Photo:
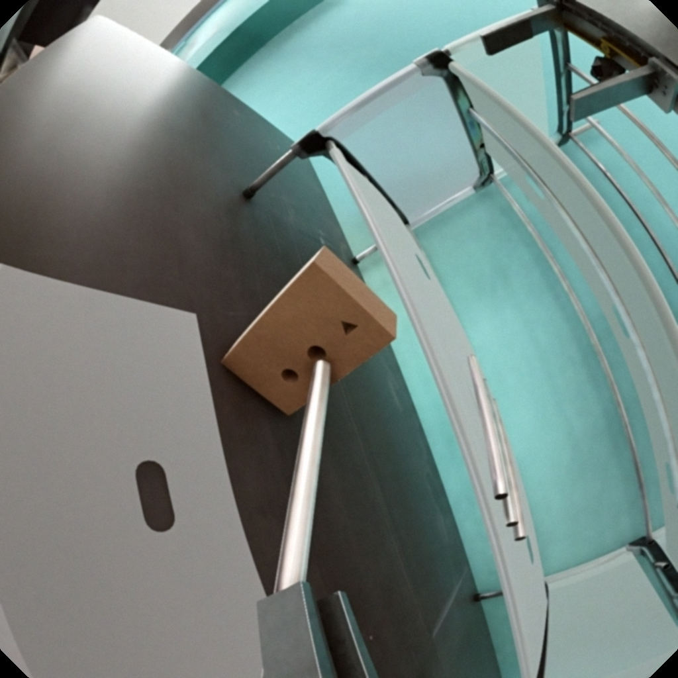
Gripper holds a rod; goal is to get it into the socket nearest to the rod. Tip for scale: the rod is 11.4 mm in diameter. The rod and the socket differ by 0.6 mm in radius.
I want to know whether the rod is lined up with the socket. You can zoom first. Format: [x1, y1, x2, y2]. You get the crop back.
[270, 310, 370, 410]
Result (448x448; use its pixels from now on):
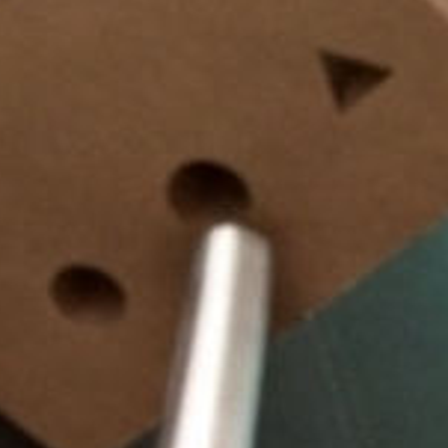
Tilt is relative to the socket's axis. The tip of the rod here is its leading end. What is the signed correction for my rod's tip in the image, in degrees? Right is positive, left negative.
7°
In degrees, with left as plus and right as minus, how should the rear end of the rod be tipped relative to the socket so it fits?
+7°
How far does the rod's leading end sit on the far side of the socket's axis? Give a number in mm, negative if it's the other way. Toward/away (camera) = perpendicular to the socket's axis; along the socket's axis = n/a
6.1
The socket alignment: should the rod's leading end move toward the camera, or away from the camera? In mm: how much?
6.1 mm toward
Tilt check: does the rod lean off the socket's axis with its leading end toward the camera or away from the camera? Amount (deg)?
0°
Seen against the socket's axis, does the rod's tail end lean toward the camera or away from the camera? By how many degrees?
0°
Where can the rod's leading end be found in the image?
(234, 257)
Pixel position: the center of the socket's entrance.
(208, 196)
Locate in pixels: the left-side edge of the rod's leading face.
(196, 246)
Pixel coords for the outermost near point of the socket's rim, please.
(220, 163)
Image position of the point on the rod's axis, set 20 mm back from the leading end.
(219, 353)
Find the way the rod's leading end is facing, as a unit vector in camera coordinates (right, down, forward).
[0.06, -0.58, 0.81]
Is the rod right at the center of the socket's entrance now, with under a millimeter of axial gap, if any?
No
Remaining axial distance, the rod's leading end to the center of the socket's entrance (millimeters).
3.5 mm
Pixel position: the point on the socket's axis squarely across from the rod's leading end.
(203, 210)
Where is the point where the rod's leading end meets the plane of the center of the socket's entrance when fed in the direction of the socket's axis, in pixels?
(239, 242)
